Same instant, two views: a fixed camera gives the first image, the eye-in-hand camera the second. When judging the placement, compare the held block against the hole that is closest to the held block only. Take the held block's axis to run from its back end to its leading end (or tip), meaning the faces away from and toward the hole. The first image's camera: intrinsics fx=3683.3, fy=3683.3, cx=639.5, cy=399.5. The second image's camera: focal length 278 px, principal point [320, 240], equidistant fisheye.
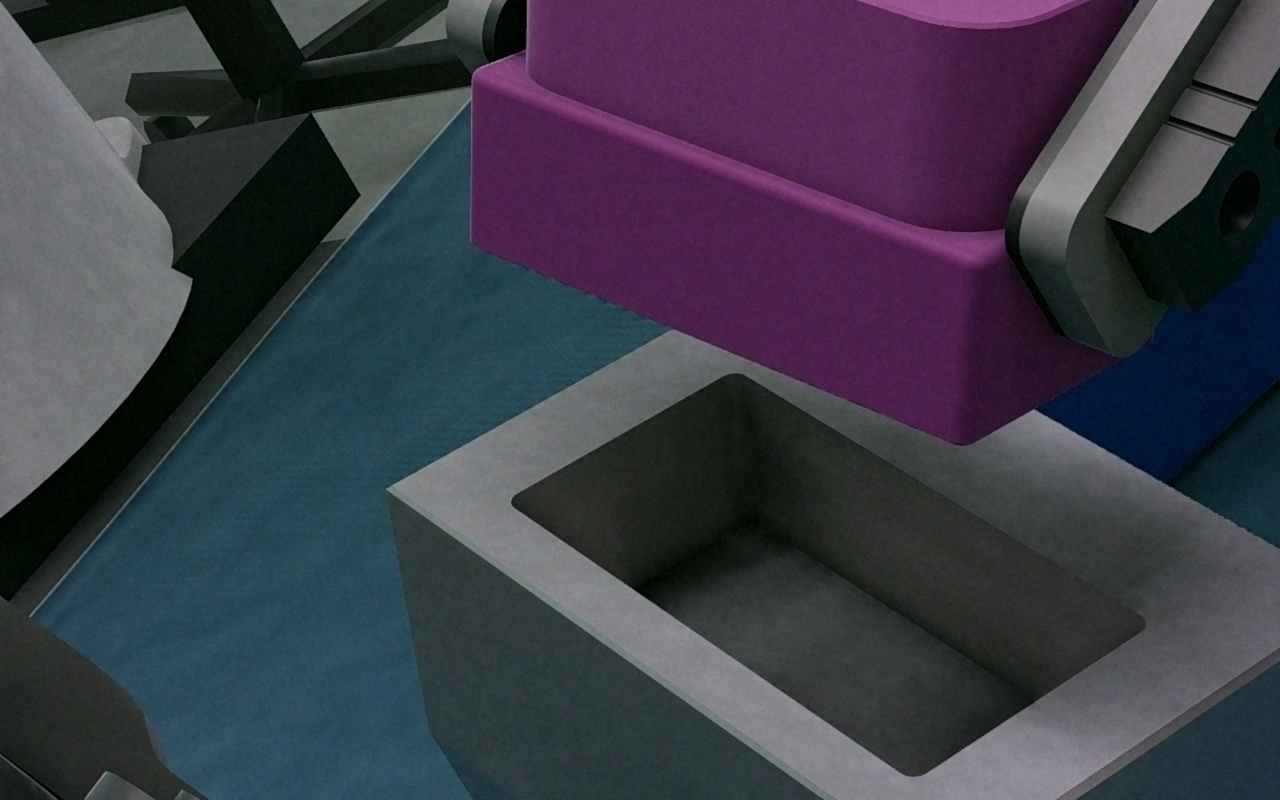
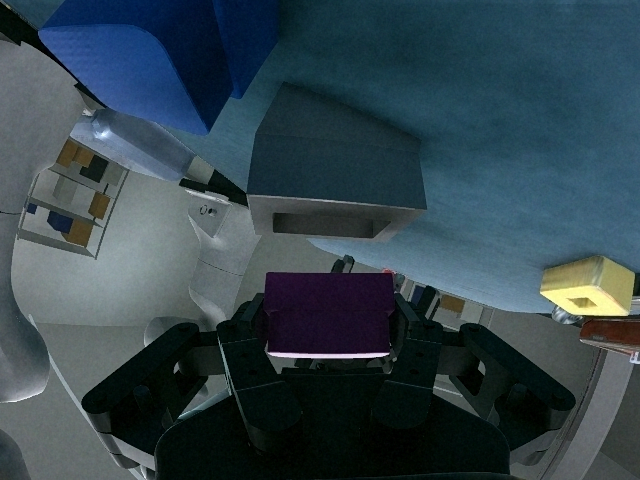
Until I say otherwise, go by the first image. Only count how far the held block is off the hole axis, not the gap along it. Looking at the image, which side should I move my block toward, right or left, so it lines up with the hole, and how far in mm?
Left, 1.2 mm

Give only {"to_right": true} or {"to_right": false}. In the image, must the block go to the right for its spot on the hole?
{"to_right": false}

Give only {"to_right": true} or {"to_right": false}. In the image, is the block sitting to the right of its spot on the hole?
{"to_right": true}

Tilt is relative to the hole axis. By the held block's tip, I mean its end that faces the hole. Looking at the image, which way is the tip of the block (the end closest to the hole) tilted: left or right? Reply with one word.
left

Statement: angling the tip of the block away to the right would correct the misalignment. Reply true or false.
true

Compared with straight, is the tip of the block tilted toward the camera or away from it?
The tip is tilted 8° toward the camera.

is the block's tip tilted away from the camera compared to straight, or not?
no

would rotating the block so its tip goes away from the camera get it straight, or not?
yes

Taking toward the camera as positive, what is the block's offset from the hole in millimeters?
-1.2 mm

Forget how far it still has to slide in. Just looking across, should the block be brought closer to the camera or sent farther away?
closer

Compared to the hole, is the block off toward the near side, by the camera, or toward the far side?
Toward the far side, 1.2 mm.

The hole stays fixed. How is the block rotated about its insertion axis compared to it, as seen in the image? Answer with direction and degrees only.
counterclockwise 10 degrees

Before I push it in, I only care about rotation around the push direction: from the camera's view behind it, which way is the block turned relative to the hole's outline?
Counterclockwise

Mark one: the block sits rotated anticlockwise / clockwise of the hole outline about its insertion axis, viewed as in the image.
anticlockwise
